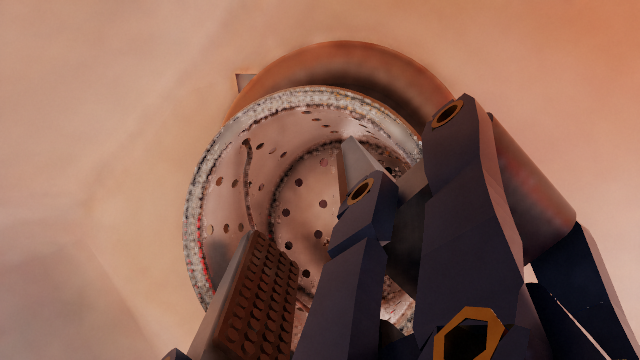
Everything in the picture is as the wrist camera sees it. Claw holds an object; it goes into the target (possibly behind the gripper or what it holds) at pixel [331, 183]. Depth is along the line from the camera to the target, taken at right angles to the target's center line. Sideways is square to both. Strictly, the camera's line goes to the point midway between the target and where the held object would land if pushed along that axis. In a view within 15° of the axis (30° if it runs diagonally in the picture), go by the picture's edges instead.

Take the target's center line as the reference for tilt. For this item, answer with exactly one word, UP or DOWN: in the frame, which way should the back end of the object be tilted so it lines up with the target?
DOWN
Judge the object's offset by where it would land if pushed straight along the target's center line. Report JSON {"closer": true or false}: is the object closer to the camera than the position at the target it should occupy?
{"closer": true}
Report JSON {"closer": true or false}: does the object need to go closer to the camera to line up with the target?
{"closer": false}
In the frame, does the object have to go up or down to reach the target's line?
It has to go up in the frame.
